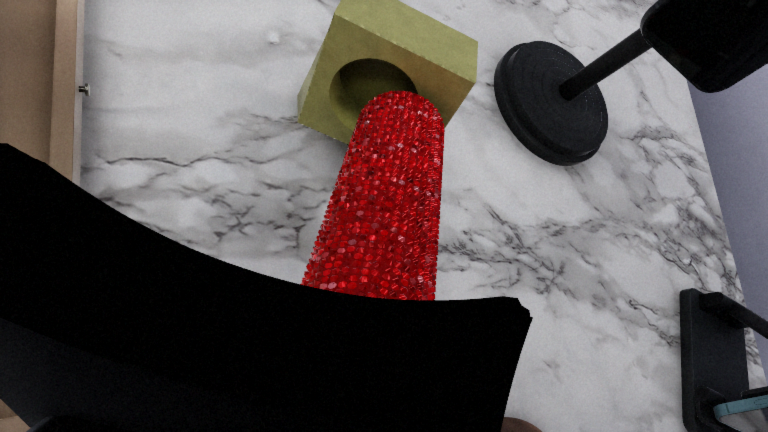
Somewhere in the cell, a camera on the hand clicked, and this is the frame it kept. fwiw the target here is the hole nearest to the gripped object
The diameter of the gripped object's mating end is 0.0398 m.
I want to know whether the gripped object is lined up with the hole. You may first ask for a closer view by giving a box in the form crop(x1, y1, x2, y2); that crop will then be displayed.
crop(230, 0, 610, 380)
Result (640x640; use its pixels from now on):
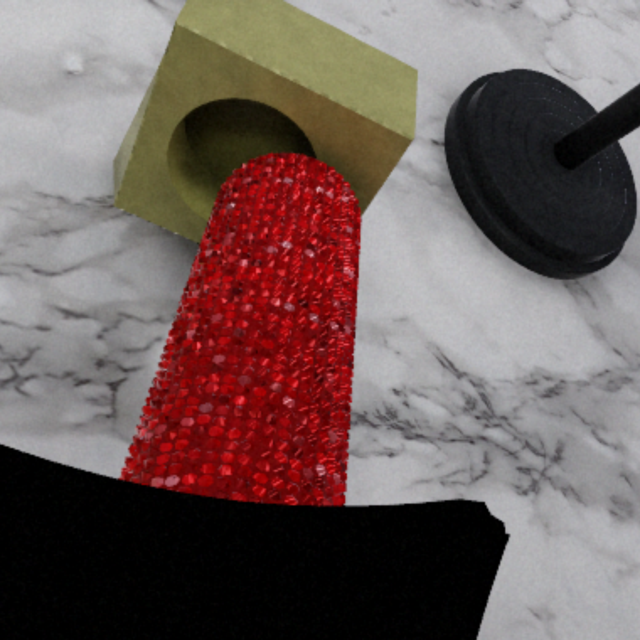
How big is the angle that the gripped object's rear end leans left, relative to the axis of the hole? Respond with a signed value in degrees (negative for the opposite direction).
-0.7
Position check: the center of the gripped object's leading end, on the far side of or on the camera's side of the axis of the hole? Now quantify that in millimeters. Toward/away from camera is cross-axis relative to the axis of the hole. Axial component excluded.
Far side, 6.8 mm
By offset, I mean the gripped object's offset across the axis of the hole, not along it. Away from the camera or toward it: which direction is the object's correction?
Toward the camera.
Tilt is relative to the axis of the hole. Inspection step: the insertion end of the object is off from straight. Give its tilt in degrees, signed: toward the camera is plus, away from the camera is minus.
-4.8°
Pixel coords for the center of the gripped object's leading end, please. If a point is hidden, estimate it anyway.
(288, 214)
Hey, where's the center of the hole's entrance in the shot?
(242, 170)
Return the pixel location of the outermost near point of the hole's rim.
(258, 101)
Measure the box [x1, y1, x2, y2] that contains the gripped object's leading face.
[219, 150, 358, 271]
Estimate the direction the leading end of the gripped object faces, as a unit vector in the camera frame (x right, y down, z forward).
[0.13, -0.67, 0.73]
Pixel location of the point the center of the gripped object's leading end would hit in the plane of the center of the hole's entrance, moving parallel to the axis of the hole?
(290, 206)
